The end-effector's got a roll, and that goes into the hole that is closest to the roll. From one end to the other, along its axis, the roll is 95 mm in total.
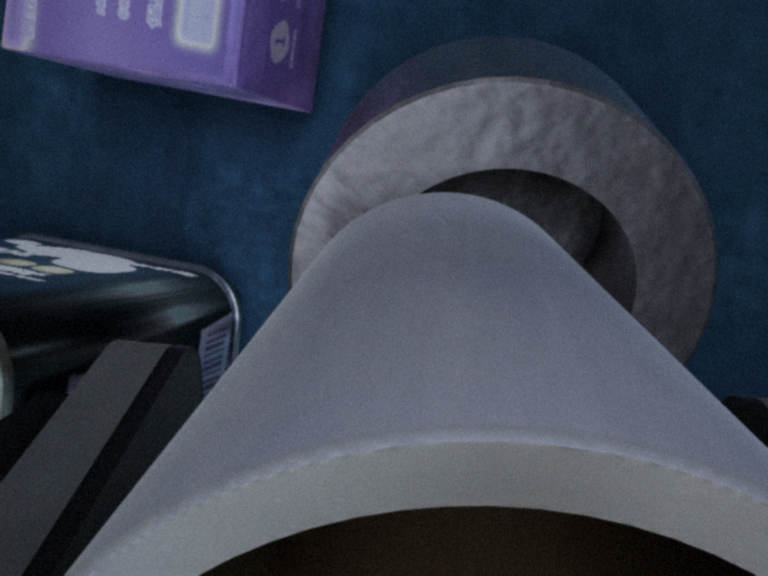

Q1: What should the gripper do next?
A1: Tilt the roll's back end 3° left and 14° farther from the camera, pivoting on its leading end. Shift the roll 10.5 mm right and 3.1 mm farther from the camera. Then push it straight in.
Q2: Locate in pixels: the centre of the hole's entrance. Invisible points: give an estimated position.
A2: [496, 292]
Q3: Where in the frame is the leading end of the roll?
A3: [437, 329]
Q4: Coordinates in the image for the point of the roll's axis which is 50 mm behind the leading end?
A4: [443, 462]
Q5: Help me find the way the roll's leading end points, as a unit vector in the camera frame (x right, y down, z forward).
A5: [0.06, -0.22, 0.97]
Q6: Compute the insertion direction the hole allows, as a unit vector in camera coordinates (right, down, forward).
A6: [0.09, -0.45, 0.89]
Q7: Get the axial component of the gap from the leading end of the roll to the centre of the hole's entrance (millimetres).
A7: 19.0 mm
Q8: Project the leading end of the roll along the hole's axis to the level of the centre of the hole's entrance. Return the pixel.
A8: [440, 279]
